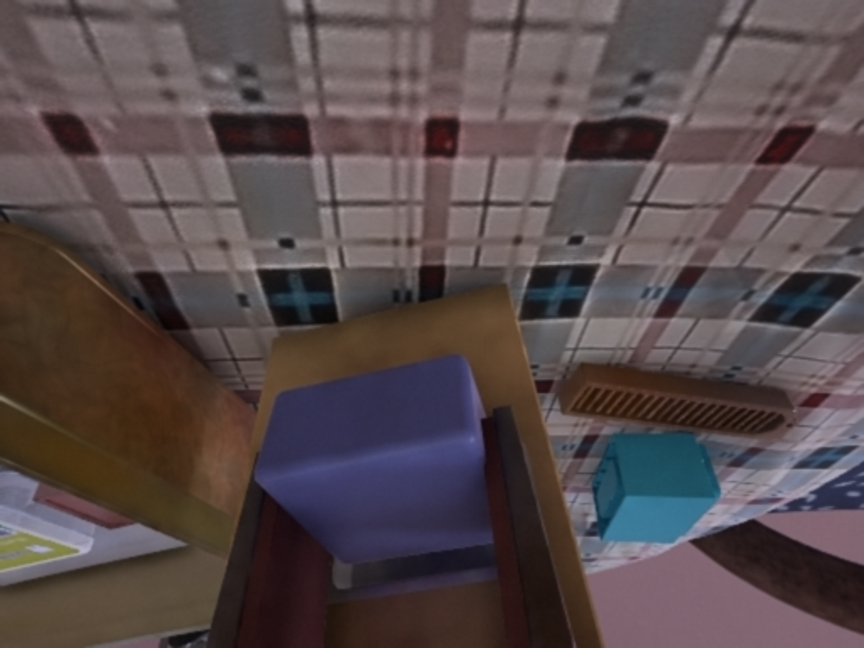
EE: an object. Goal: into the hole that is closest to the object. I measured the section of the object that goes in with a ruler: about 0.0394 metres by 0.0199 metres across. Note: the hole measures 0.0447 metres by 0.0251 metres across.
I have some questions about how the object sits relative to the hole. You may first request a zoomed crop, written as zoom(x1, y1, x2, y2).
zoom(300, 318, 630, 648)
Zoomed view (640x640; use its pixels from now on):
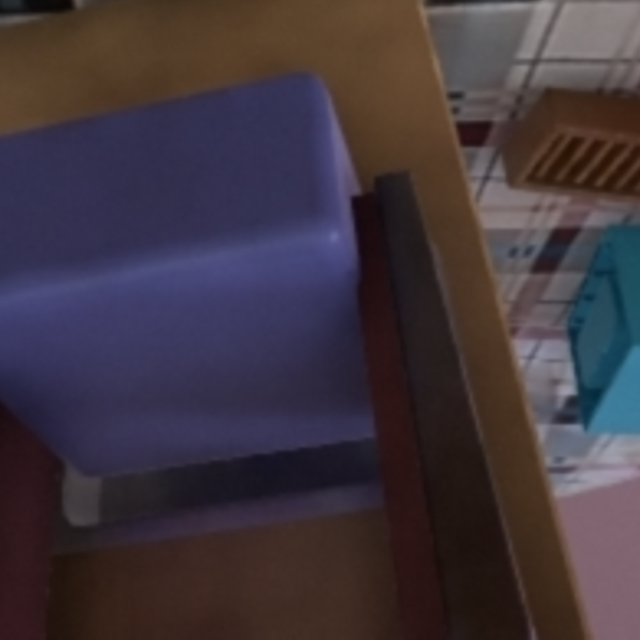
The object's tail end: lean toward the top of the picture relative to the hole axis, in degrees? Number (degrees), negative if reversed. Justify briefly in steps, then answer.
Leading end at (240, 377)
30 mm back along its center line: (155, 240)
If it were straight, that would be at (155, 269)
The difference has a component of 30.4 px toward the top of the picture
At about 9.63 px/mm, that's 30.4 / 9.63 = 3.2 mm
Its tail end leans asin(3.2 / 30) = 6° that way, so its leading end points toward the bottom of the picture
Final answer: 6
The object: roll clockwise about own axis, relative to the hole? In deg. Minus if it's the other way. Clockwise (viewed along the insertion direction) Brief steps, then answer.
Across its leading end, its midline runs from (87, 401) to (401, 351)
Matched to the hole, that would run from (87, 403) to (400, 349)
So it's rolled about 1° clockwise
Final answer: 1
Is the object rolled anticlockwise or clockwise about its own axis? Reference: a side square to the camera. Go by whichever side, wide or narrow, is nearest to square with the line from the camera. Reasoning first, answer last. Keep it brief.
Across its leading end, its midline runs from (87, 401) to (401, 351)
Square to the camera, that would run from (98, 478) to (370, 283)
So it's rolled about 29° clockwise
Final answer: clockwise
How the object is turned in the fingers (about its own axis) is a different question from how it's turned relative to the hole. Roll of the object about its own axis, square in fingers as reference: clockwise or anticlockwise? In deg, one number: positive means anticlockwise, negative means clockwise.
0
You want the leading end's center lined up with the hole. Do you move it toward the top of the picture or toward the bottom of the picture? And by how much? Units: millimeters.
down, 0.3 mm
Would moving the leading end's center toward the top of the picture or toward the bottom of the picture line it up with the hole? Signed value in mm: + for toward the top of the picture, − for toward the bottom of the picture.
-0.3
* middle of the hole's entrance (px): (240, 386)
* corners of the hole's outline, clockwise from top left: (74, 319), (404, 257), (446, 470), (60, 529)
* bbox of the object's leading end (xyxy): [78, 277, 414, 485]
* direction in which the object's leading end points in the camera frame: [0.26, 0.71, 0.65]
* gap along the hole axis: 2.3 mm
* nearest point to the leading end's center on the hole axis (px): (235, 380)
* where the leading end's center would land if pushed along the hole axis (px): (245, 383)
